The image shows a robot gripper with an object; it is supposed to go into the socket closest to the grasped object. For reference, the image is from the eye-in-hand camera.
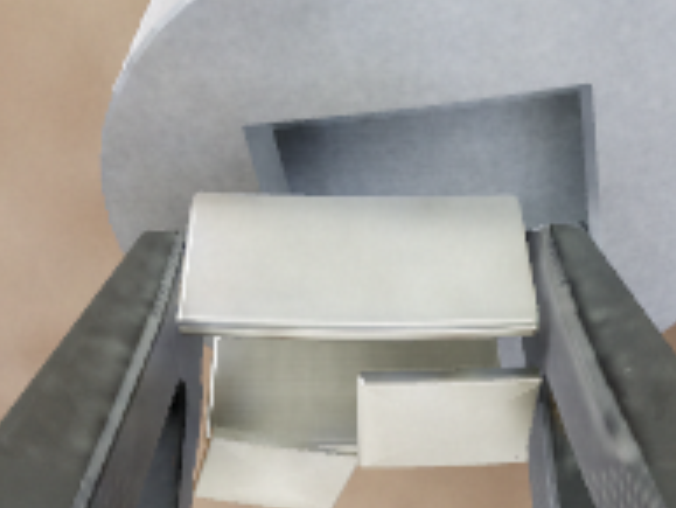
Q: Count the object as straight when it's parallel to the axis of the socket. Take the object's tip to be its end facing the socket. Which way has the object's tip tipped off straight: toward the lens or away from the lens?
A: Toward the lens, by 8.4°.
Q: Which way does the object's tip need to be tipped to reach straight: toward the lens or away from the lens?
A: Away from the lens, by 8.4°.
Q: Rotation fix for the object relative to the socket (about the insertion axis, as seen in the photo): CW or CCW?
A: CCW
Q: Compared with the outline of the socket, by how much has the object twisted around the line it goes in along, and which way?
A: Clockwise, 10.2°.
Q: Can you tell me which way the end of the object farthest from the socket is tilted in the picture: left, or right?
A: Right
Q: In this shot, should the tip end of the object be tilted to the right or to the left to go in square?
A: It should be tilted to the right.
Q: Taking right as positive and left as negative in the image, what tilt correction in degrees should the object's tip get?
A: 1.9°
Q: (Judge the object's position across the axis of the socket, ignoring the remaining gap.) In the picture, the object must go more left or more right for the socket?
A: More right
